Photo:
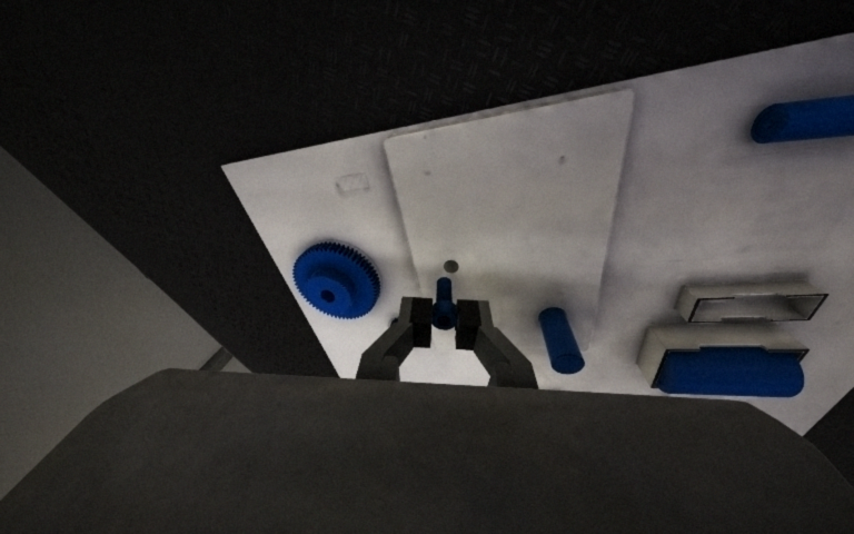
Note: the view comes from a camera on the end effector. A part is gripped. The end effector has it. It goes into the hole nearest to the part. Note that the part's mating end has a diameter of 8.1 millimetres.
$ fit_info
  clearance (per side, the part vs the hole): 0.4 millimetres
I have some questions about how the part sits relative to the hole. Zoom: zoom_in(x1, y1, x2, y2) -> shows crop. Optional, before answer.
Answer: zoom_in(370, 240, 490, 360)
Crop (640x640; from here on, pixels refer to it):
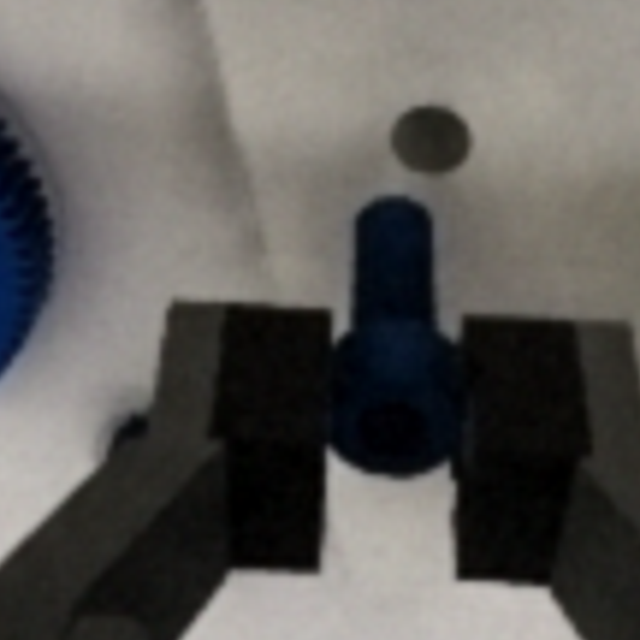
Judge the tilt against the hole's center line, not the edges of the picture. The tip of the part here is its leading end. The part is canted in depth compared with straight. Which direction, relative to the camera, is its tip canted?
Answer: Toward the camera
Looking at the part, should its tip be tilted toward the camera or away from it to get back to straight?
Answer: away
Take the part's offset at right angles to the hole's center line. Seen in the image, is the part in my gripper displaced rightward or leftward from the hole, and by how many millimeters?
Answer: Leftward, 2.4 mm
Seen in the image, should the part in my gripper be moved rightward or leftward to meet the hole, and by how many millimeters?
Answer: Rightward, 2.4 mm
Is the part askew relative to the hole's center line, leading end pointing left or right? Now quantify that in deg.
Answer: 7° left
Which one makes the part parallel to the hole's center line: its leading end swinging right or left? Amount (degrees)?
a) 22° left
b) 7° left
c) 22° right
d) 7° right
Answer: d
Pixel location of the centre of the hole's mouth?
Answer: (430, 141)
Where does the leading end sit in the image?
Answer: (393, 225)
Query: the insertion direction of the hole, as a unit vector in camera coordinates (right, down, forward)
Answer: [0.16, -0.54, 0.83]
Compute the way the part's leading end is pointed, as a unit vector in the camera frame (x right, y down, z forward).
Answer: [0.05, -0.60, 0.80]
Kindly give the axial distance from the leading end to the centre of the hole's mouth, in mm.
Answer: 16.4
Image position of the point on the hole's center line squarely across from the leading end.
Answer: (416, 226)
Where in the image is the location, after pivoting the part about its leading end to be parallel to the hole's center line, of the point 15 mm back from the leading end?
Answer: (376, 318)
